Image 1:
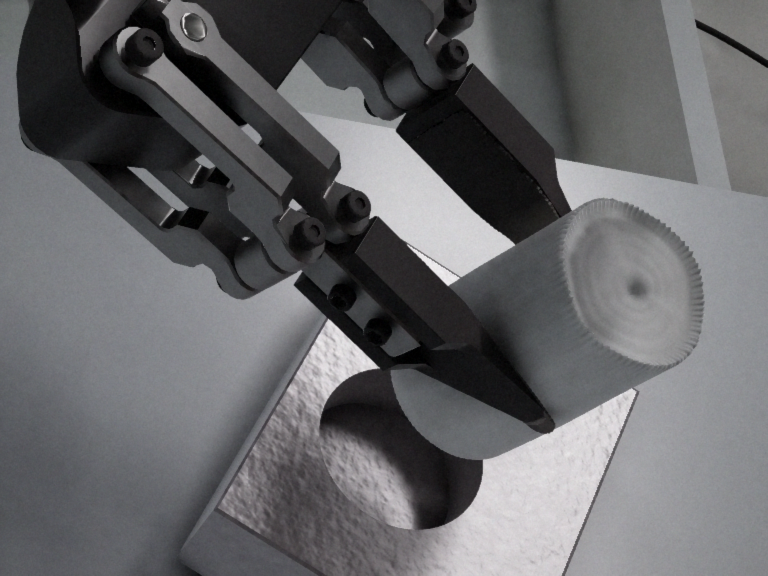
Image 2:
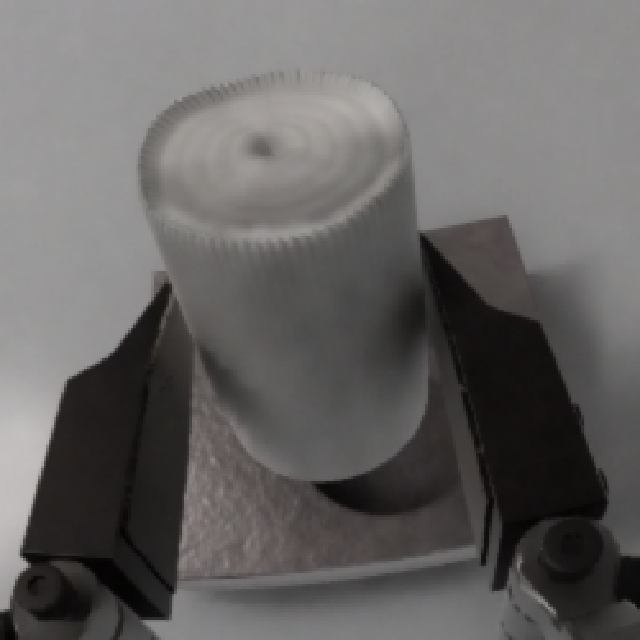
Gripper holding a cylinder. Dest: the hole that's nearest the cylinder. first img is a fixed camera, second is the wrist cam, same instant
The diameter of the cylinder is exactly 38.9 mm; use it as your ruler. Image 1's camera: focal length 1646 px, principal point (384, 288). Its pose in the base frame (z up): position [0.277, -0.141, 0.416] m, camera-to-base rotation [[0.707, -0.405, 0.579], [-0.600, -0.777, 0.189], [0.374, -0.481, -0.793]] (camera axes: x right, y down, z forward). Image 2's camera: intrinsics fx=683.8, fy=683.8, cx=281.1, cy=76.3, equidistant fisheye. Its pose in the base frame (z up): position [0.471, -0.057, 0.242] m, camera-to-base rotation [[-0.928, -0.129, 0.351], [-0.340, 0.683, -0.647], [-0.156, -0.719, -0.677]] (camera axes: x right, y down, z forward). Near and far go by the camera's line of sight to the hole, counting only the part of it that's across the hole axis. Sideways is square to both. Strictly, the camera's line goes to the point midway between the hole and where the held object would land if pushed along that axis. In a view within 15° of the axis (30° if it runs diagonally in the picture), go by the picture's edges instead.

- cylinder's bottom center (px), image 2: (328, 397)
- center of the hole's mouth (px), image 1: (402, 446)
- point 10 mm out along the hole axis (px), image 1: (419, 429)
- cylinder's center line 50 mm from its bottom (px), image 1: (595, 303)
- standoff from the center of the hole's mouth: 18.7 mm
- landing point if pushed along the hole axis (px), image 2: (336, 425)
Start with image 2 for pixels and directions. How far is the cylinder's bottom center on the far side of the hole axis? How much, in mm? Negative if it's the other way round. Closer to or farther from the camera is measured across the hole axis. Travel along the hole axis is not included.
+1.7
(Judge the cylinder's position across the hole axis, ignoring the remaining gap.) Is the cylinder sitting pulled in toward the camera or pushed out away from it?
Pushed out away from the camera, 1.7 mm.
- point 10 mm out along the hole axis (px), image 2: (384, 408)
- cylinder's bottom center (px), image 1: (456, 381)
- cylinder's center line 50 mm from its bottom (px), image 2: (283, 212)
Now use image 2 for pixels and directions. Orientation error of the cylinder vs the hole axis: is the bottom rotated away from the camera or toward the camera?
toward
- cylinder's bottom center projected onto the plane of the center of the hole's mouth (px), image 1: (423, 416)
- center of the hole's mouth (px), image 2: (385, 422)
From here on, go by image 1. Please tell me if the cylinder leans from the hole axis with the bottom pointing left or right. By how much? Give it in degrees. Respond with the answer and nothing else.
left, 11 degrees
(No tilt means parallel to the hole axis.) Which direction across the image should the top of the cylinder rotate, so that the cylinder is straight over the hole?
Left
